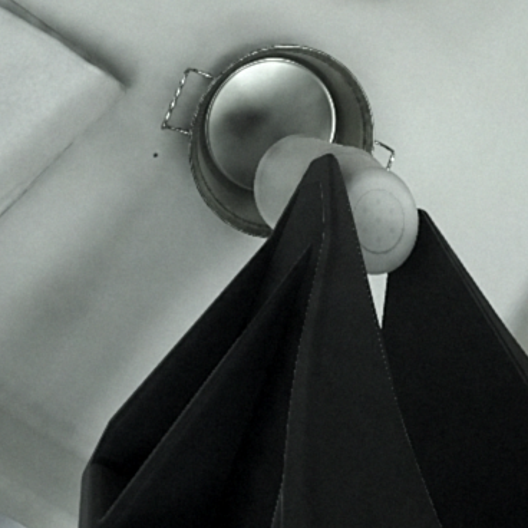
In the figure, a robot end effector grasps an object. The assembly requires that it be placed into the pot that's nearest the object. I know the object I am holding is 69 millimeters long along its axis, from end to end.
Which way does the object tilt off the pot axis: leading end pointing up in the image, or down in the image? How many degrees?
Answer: down, 12 deg

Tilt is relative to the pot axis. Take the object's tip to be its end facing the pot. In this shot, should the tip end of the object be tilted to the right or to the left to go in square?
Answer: It should be tilted to the right.

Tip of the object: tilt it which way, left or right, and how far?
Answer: 2° to the right

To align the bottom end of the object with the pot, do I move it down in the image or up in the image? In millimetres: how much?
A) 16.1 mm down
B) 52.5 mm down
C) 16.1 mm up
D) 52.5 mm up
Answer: C

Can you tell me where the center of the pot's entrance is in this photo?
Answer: [288, 140]

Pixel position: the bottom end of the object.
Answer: [301, 183]

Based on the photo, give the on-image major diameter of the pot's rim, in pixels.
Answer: 191 px

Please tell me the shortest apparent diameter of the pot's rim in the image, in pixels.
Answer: 176 px

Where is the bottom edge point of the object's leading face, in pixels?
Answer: [304, 237]

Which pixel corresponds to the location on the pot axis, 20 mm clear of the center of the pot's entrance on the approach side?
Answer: [299, 151]

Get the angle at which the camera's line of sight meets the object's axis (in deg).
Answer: 20 deg

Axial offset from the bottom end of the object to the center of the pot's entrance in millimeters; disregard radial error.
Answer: 16.1 mm

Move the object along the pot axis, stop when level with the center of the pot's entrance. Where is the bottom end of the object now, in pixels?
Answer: [292, 172]
